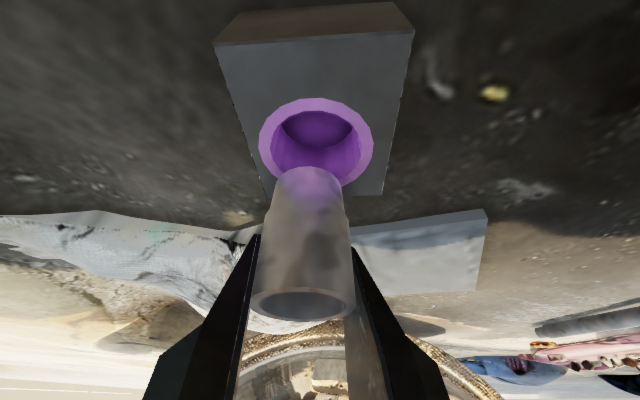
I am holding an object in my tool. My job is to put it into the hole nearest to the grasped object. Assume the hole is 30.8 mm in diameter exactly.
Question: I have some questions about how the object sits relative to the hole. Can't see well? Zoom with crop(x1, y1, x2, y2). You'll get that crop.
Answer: crop(150, 40, 470, 360)
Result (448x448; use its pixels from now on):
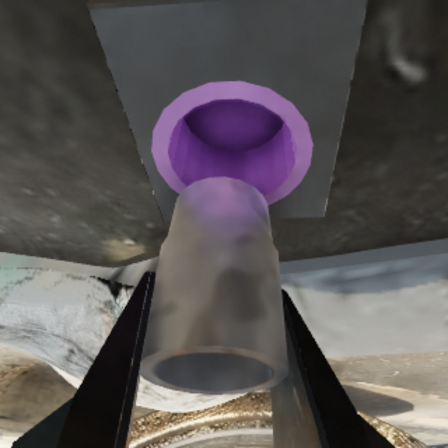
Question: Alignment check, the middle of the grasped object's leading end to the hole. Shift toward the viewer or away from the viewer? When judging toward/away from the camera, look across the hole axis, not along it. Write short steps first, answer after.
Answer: Leading end at [221, 212], hole at [232, 158]
Gap along the axis ≈ 6.8 mm
Pushed straight in, it lands at [223, 193]
Its miss has a component of 35.9 px away from the viewer
Scale that way ≈ 2.92 px/mm
Offset = 35.9 / 2.92 = 12.3 mm
So: Toward
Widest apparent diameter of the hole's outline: 129 px
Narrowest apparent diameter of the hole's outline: 103 px
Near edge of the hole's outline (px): [236, 98]
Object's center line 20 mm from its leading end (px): [218, 278]
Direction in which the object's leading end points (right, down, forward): [0.01, -0.75, 0.66]
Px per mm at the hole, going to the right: 4.1
